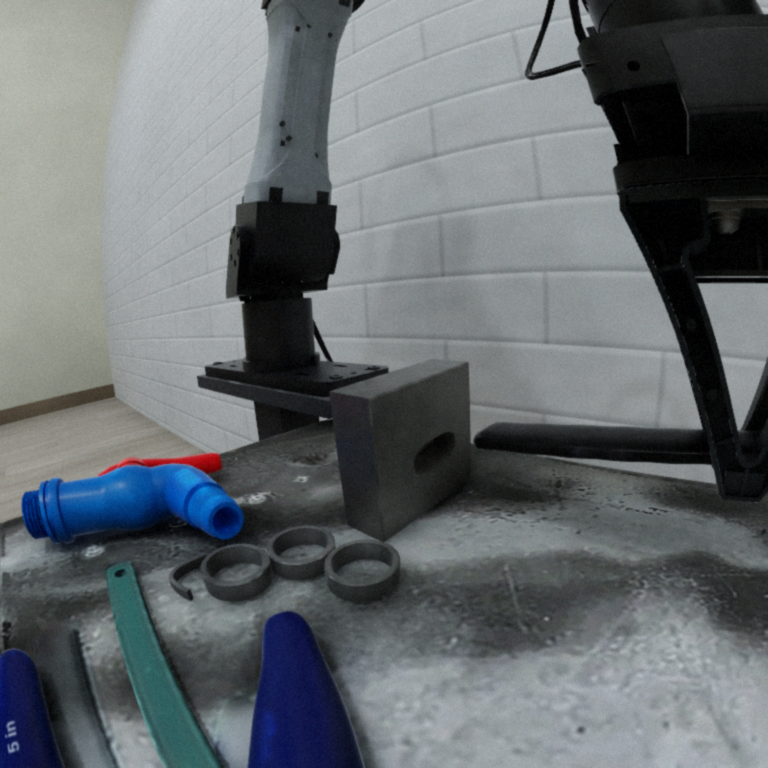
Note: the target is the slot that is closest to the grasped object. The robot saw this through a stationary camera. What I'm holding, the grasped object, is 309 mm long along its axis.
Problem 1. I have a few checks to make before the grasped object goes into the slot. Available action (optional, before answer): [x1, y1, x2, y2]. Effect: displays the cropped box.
[360, 260, 660, 560]
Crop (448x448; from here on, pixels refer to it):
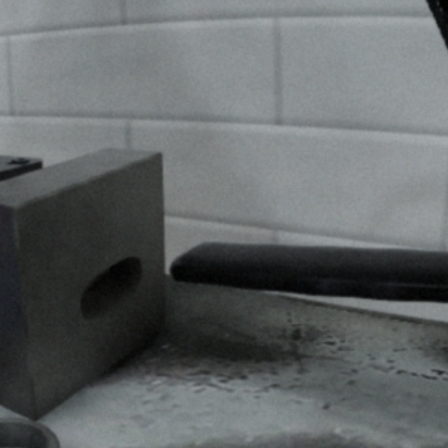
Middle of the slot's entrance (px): (113, 286)
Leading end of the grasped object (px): (183, 260)
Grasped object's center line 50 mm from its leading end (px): (392, 273)
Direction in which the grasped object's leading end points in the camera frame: [-0.74, 0.00, 0.68]

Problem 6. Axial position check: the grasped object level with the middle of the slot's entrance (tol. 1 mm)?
No
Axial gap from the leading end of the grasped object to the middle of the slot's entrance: 14.8 mm
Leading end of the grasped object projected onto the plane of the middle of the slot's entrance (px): (132, 250)
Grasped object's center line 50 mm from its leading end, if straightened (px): (389, 297)

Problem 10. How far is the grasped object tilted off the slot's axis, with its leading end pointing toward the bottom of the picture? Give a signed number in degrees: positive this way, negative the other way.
6

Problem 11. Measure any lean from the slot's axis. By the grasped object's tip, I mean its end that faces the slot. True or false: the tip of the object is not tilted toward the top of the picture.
True

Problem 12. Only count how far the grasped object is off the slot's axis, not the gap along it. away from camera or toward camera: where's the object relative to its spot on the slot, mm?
away from camera, 5.0 mm

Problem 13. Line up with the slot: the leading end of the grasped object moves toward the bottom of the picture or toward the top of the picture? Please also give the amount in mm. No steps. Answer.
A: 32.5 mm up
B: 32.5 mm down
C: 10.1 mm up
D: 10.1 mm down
D

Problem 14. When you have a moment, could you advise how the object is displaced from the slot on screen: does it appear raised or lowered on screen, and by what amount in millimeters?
Raised, 10.1 mm
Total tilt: 6 degrees
